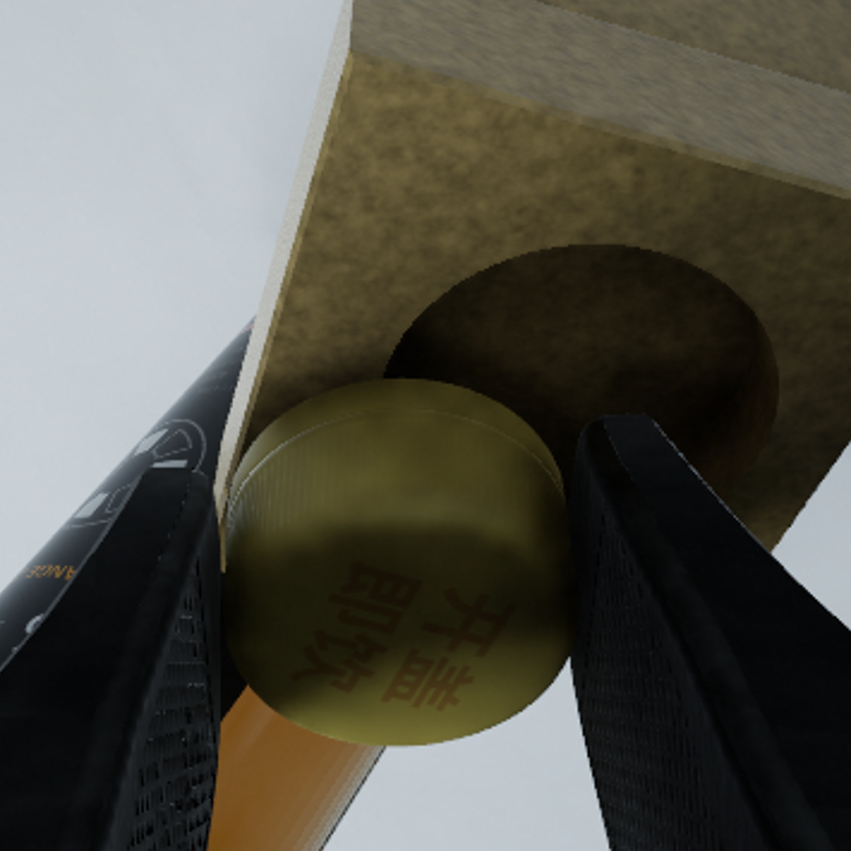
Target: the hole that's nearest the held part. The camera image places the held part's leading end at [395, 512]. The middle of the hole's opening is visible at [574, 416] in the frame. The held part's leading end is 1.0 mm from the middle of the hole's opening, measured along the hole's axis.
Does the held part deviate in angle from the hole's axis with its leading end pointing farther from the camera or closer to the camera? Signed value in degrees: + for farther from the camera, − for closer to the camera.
1

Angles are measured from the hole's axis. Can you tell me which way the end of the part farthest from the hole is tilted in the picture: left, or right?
Right
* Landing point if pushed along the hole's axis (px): [396, 505]

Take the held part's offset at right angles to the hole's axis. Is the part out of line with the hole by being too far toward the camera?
No
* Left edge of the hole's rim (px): [377, 429]
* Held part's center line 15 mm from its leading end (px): [401, 630]
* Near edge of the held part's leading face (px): [379, 377]
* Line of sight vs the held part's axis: 42°

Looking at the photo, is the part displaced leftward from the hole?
Yes

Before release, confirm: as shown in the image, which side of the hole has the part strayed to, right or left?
Left
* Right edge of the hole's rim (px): [778, 402]
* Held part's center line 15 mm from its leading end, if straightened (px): [394, 633]
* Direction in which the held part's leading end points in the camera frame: [0.00, -0.66, 0.75]
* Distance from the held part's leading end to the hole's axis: 19.1 mm
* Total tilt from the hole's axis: 3°
